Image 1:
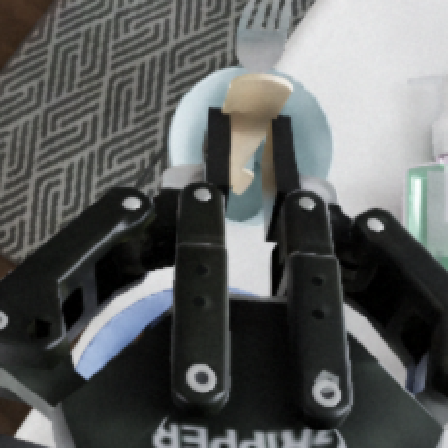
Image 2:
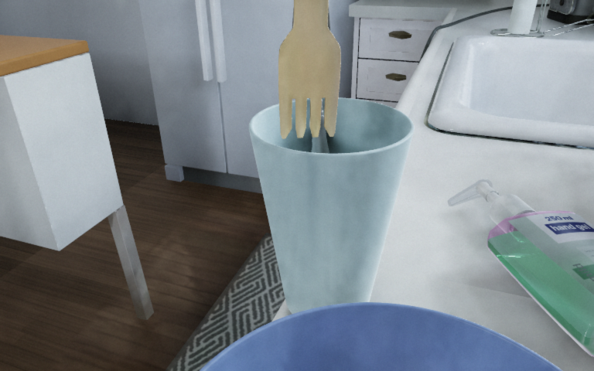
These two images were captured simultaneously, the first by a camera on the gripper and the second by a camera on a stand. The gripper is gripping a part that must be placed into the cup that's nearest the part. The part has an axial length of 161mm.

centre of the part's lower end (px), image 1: (215, 190)
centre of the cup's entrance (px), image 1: (252, 143)
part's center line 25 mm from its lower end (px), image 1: (220, 180)
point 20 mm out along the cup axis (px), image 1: (256, 133)
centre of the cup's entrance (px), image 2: (330, 121)
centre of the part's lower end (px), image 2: (307, 137)
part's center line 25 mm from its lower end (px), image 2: (309, 86)
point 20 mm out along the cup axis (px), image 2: (331, 85)
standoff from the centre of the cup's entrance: 2.9 mm
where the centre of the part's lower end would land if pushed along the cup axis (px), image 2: (307, 142)
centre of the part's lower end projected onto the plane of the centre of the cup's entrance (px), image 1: (215, 191)
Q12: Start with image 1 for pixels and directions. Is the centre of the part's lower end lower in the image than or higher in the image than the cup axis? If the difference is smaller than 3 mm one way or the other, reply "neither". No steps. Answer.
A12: lower
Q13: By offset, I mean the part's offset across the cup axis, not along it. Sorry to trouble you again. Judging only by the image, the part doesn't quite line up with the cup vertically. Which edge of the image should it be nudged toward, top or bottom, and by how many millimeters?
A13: Top, 25.8 mm
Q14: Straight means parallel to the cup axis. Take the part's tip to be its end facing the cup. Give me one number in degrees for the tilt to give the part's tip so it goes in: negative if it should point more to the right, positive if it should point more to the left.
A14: -2°
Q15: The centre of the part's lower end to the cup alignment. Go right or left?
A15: right
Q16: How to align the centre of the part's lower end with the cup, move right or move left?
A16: right
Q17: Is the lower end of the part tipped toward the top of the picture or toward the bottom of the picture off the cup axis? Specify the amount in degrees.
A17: 0°
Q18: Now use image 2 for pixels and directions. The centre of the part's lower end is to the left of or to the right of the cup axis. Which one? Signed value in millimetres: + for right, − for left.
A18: -11.7
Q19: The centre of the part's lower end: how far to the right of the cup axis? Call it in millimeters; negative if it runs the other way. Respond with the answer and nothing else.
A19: -11.7
